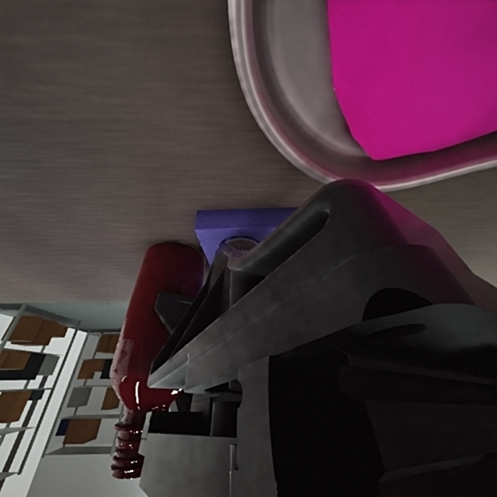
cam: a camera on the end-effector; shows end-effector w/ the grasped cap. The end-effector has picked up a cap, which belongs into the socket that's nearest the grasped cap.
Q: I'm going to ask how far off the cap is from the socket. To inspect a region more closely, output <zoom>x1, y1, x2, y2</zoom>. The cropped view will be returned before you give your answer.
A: <zoom>180, 190, 280, 290</zoom>
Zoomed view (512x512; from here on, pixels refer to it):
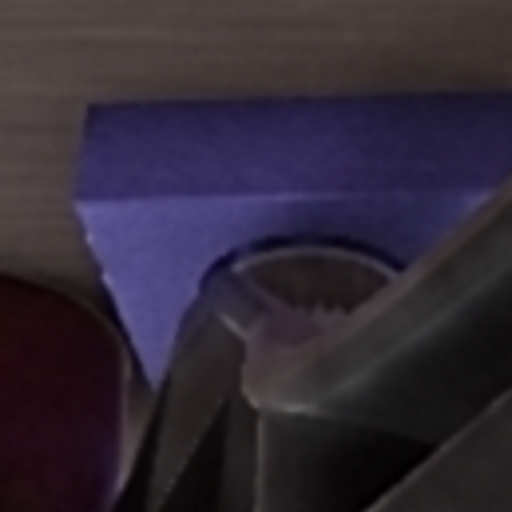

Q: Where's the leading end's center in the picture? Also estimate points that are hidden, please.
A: [308, 319]

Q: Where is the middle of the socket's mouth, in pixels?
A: [308, 297]

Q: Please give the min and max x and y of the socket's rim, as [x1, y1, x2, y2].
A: [199, 233, 418, 350]

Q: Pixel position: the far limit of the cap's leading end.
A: [308, 383]

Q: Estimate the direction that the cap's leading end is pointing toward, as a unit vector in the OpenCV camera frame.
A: [-0.04, -0.77, 0.64]

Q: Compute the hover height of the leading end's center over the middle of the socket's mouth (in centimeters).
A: 0.39 cm

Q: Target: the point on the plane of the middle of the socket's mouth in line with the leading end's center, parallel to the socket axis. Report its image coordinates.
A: [308, 295]

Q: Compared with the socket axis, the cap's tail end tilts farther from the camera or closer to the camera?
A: closer

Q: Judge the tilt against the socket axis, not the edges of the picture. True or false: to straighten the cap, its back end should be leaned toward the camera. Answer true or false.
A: false

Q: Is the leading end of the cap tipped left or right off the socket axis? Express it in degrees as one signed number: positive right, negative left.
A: -1

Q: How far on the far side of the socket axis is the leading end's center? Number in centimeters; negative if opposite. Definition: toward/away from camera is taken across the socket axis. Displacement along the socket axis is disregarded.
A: -0.06

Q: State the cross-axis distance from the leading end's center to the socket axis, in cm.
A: 0.06 cm
